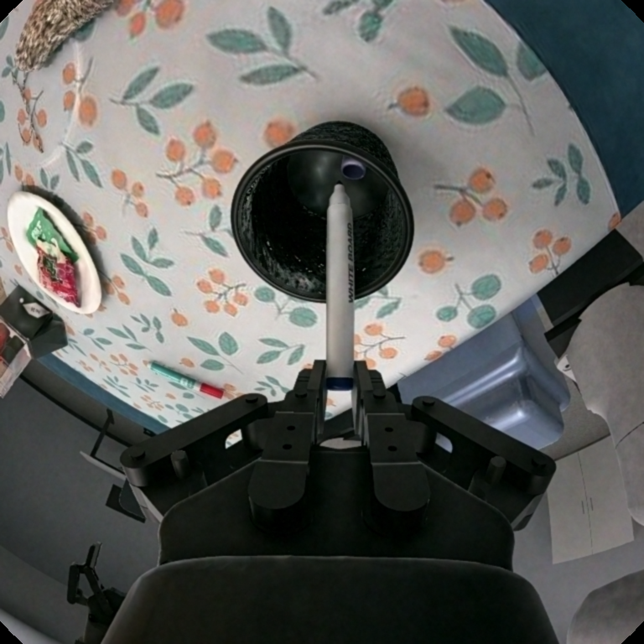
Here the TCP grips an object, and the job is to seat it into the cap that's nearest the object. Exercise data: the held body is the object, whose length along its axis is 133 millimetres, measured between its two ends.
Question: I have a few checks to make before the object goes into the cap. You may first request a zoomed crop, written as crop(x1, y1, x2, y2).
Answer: crop(290, 140, 390, 240)
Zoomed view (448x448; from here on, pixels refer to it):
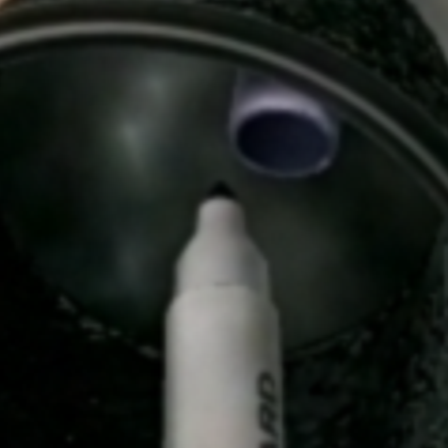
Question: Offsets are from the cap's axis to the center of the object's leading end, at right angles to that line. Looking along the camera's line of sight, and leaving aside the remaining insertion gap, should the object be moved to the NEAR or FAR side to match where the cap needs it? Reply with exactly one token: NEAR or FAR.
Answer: NEAR
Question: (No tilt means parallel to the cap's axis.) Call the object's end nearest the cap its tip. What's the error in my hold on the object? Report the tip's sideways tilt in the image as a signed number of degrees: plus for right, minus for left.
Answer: -7°
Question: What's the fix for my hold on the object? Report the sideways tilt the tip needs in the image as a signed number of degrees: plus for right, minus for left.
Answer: 7°
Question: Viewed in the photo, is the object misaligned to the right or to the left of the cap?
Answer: Left
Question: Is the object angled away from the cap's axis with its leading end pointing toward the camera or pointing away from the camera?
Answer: away
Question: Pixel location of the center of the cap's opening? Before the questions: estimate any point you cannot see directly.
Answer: (282, 142)
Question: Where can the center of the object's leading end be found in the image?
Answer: (220, 184)
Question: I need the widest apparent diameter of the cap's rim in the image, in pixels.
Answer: 94 px
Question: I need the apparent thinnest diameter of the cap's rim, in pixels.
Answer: 59 px
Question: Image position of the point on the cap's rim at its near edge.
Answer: (287, 112)
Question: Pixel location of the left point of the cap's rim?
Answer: (235, 135)
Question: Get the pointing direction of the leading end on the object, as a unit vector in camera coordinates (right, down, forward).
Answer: [0.02, -0.95, 0.30]
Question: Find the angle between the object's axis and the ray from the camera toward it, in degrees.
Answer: 46 deg
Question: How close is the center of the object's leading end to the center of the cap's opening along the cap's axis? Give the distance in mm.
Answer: 3.1 mm
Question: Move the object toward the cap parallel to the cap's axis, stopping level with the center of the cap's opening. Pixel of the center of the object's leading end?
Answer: (222, 168)
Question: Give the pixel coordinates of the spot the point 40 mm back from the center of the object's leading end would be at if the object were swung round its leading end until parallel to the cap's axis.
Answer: (183, 411)
